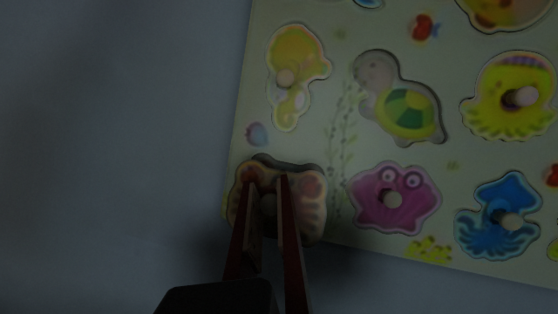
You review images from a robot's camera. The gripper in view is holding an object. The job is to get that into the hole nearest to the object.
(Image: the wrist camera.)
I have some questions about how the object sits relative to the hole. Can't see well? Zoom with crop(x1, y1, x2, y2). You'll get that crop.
crop(180, 120, 350, 290)
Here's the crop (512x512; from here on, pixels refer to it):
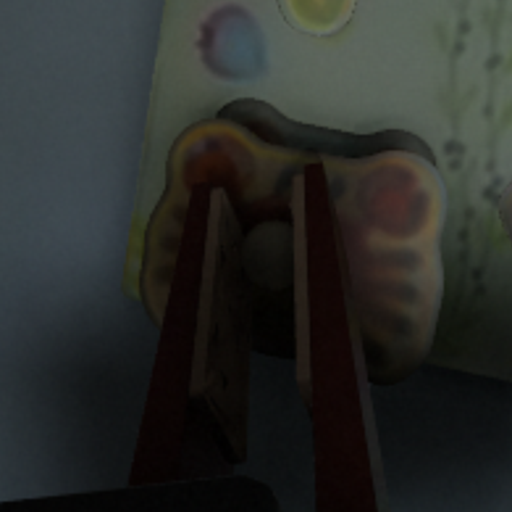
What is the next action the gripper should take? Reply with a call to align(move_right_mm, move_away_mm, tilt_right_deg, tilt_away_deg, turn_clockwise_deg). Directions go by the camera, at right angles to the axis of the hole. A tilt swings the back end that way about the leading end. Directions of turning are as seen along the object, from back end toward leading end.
align(0.9, -0.5, 6, 13, 3)
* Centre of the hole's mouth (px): (311, 201)
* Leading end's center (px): (294, 243)
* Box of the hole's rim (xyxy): [189, 98, 434, 303]
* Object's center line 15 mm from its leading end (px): (282, 249)
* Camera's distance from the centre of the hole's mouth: 16.6 cm
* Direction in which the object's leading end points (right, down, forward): [0.14, 0.12, 0.98]
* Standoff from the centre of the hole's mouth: 31.0 mm
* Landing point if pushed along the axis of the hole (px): (307, 202)
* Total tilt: 14.3 deg
